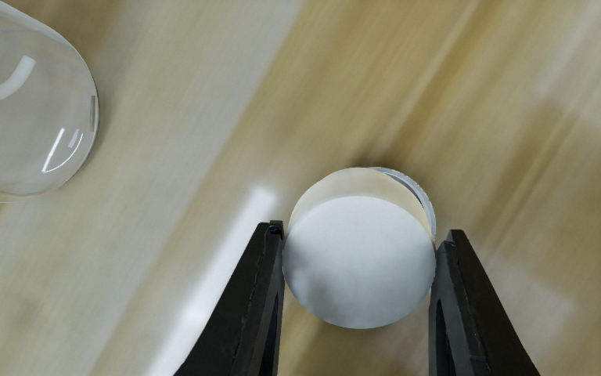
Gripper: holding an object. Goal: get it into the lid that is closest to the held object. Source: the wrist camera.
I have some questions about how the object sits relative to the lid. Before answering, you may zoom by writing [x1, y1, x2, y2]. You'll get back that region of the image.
[220, 40, 490, 310]
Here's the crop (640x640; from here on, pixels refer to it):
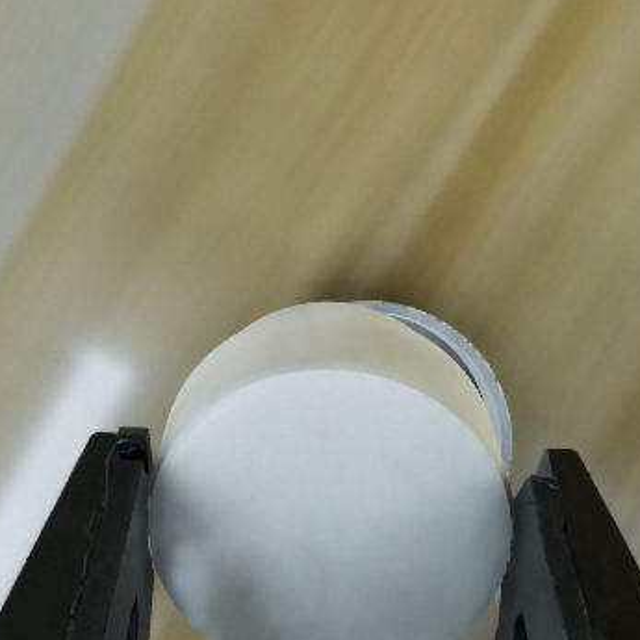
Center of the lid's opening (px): [368, 442]
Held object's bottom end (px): [326, 425]
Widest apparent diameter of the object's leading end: 263 px
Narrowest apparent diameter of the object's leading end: 236 px
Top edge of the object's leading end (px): [327, 301]
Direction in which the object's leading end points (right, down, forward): [0.11, -0.37, 0.92]
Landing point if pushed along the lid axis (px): [324, 417]
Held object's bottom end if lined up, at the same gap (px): [373, 452]

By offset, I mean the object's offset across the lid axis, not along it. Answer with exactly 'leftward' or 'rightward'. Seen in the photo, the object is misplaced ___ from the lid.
leftward

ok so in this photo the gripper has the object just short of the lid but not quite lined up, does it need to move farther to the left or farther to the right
farther to the right

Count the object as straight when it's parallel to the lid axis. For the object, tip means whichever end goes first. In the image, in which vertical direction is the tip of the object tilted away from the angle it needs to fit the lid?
Up

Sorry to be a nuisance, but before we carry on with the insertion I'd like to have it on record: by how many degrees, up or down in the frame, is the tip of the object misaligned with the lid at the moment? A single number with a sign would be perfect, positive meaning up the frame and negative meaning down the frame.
+20°

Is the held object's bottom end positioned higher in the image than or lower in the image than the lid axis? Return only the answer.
Higher

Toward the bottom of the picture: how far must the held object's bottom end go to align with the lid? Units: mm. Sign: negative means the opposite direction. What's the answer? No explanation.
2.9

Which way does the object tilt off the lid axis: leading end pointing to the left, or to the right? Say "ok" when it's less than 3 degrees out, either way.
ok
